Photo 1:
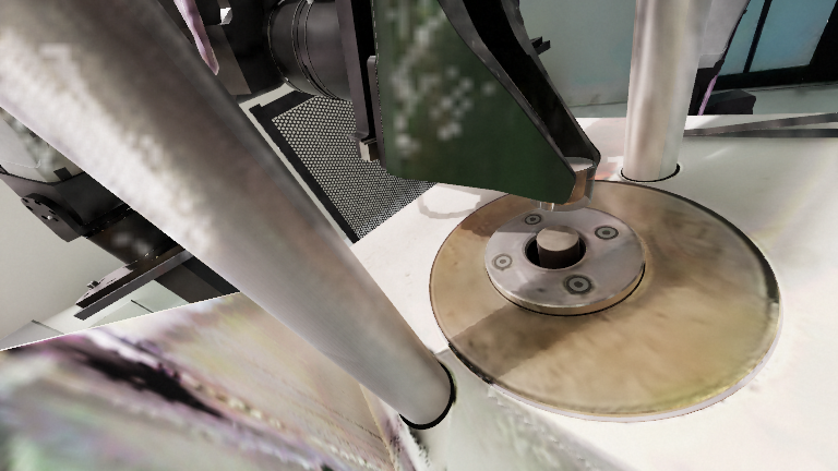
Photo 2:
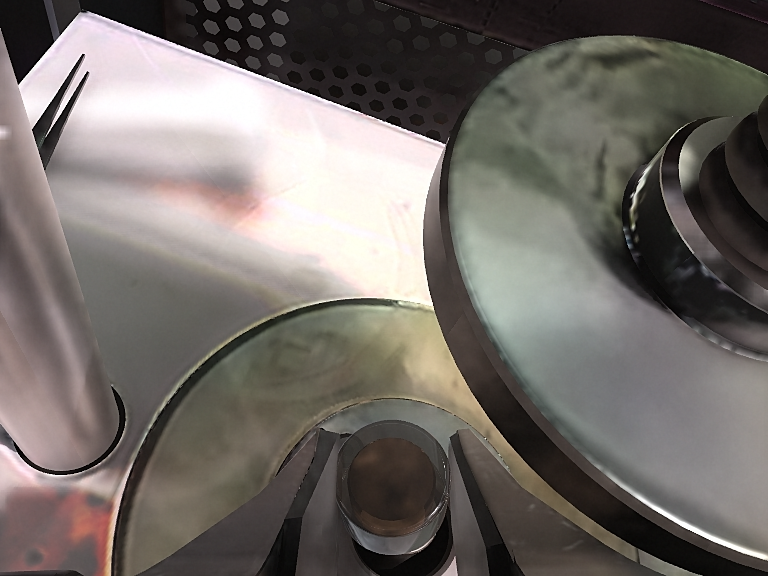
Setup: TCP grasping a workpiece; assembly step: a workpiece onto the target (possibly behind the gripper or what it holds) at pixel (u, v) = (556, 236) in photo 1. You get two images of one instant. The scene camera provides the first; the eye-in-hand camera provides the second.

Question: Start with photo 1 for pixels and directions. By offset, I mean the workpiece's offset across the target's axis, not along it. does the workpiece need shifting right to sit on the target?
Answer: no
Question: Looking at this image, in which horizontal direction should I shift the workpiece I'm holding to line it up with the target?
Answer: To the left.
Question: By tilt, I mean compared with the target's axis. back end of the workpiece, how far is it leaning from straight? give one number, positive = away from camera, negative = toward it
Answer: +12°
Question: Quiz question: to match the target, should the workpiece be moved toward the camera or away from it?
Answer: Toward it
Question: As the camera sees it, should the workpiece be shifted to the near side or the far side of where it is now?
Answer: the near side
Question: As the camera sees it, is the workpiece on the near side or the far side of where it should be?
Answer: the far side
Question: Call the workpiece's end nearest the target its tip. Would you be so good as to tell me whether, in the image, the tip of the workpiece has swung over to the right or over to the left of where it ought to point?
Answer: It has swung 8° over to the left.
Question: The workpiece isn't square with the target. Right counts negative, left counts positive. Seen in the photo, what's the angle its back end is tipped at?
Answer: -8°
